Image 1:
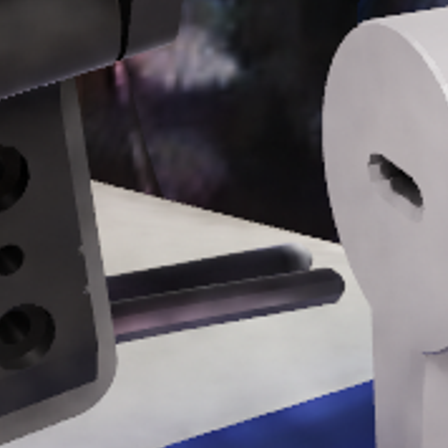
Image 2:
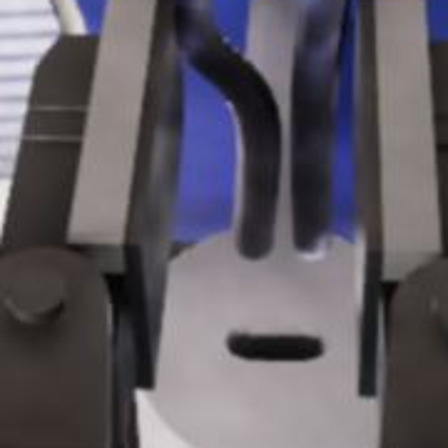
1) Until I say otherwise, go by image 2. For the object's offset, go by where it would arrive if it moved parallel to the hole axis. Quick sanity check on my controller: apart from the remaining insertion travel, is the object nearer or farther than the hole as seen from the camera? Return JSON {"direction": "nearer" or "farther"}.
{"direction": "farther"}

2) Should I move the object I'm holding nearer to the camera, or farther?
I should move it nearer.

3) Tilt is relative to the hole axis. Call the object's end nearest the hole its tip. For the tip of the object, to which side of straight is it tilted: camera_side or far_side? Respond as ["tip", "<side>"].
["tip", "far_side"]

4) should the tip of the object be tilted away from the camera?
no

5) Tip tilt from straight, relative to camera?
2° away from the camera.
